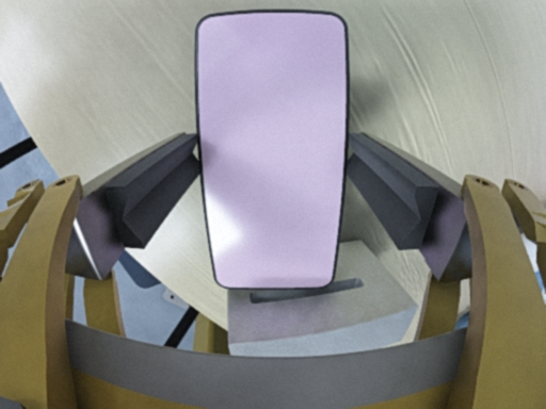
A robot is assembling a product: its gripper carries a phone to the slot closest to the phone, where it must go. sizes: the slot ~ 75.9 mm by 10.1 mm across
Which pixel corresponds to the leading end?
(274, 287)

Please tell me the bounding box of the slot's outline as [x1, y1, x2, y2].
[250, 278, 363, 303]

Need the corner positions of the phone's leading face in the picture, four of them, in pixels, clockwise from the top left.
(223, 282), (325, 282), (327, 289), (221, 290)

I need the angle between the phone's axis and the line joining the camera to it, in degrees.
49.7

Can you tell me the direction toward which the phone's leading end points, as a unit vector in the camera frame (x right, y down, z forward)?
[0.01, 0.94, 0.35]

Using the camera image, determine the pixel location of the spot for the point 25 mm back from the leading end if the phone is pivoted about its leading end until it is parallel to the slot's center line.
(273, 254)

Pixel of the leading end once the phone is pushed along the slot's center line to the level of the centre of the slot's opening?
(274, 291)

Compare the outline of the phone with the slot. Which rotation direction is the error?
Clockwise

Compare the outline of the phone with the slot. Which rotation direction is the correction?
Counterclockwise

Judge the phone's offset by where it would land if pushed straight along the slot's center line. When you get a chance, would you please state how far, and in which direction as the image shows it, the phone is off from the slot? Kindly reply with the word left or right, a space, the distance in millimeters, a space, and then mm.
left 22.2 mm

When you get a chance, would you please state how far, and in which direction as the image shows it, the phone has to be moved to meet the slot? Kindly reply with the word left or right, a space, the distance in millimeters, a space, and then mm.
right 22.2 mm

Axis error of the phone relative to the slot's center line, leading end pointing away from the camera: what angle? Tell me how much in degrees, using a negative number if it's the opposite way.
-1.3

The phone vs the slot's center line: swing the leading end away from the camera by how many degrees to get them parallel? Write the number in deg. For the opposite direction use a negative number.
1.3
